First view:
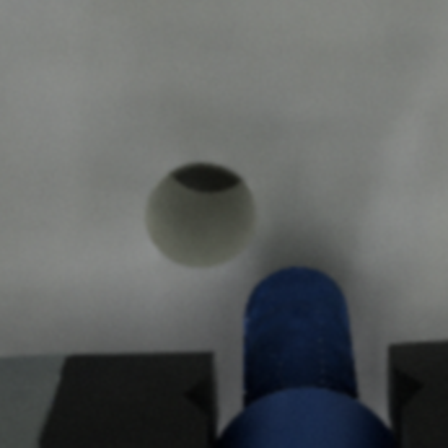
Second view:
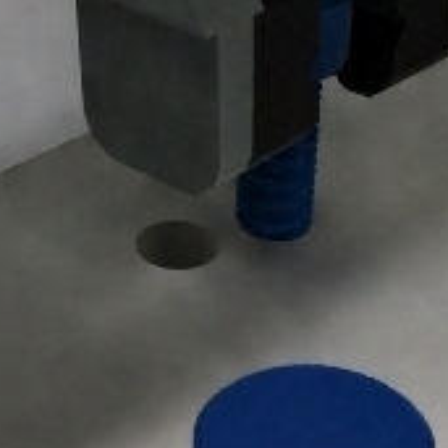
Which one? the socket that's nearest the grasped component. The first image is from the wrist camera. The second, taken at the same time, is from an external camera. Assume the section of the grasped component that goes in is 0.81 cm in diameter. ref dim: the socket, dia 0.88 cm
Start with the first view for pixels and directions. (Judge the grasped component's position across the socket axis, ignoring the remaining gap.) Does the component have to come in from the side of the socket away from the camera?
Yes
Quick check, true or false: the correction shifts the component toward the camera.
True
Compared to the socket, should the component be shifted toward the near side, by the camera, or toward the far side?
Toward the near side, 6 mm.
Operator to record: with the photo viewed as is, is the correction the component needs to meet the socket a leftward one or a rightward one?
Leftward
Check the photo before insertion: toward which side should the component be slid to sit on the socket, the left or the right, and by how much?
The left, 8 mm
